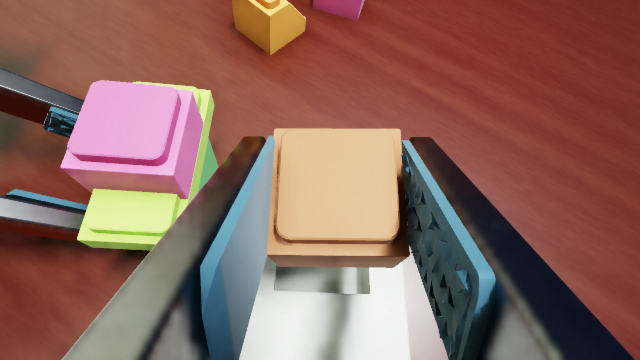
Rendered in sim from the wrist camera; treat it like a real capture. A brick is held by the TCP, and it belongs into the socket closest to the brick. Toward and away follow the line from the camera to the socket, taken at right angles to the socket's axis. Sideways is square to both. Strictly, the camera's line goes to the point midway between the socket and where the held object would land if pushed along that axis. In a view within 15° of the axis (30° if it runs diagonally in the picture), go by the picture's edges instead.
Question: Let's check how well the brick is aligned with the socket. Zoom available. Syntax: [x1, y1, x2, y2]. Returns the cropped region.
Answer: [240, 130, 460, 350]
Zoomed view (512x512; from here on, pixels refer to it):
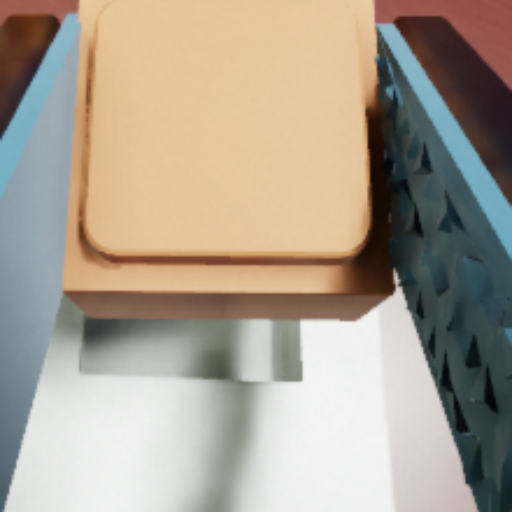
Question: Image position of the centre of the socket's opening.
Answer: (193, 267)
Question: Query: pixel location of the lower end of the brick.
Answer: (222, 187)
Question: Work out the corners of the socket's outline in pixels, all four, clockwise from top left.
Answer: (94, 162), (294, 174), (303, 382), (78, 374)
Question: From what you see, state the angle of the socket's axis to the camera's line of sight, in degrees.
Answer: 16°
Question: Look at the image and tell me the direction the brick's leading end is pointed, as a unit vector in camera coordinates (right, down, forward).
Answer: [0.03, 0.36, 0.93]
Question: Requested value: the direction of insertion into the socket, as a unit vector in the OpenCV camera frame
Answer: [-0.11, 0.43, 0.90]
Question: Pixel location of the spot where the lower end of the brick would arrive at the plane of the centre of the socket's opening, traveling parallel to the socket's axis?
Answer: (189, 266)
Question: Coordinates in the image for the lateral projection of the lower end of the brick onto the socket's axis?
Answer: (228, 189)
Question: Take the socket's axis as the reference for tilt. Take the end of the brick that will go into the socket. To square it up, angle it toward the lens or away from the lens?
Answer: Toward the lens
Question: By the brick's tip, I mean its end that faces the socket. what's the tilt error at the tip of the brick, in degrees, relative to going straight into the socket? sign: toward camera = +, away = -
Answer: -7°
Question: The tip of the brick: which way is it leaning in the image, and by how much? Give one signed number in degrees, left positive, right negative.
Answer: -5°
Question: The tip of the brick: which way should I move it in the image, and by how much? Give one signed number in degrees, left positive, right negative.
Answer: 5°
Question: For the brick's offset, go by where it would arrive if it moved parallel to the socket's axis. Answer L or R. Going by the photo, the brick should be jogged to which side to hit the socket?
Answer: R
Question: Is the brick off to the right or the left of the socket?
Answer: It's off to the left.
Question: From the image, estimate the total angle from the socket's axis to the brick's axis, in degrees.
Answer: 9°
